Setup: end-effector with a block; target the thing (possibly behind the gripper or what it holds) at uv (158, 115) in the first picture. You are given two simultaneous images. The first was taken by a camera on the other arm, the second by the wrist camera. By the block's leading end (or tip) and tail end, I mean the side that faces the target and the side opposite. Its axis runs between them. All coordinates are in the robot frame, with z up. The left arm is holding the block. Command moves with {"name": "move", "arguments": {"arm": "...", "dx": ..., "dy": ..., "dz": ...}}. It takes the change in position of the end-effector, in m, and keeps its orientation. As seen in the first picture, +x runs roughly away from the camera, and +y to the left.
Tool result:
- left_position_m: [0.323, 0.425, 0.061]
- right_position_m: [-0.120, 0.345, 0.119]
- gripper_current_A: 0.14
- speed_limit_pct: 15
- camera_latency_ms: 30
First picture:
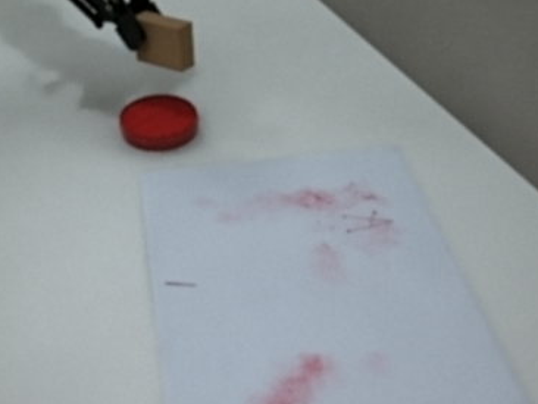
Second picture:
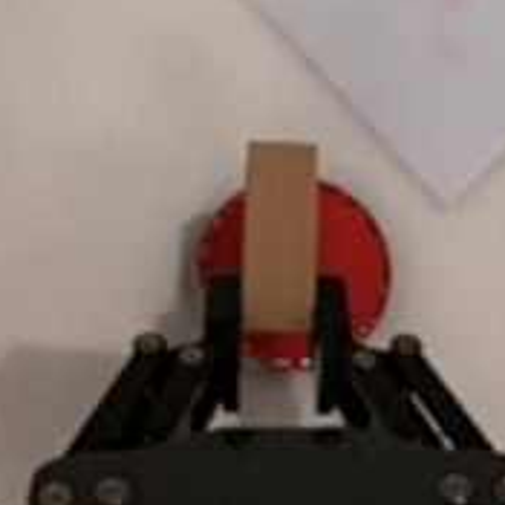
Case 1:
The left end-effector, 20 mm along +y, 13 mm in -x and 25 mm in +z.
{"name": "move", "arguments": {"arm": "left", "dx": -0.013, "dy": 0.020, "dz": 0.025}}
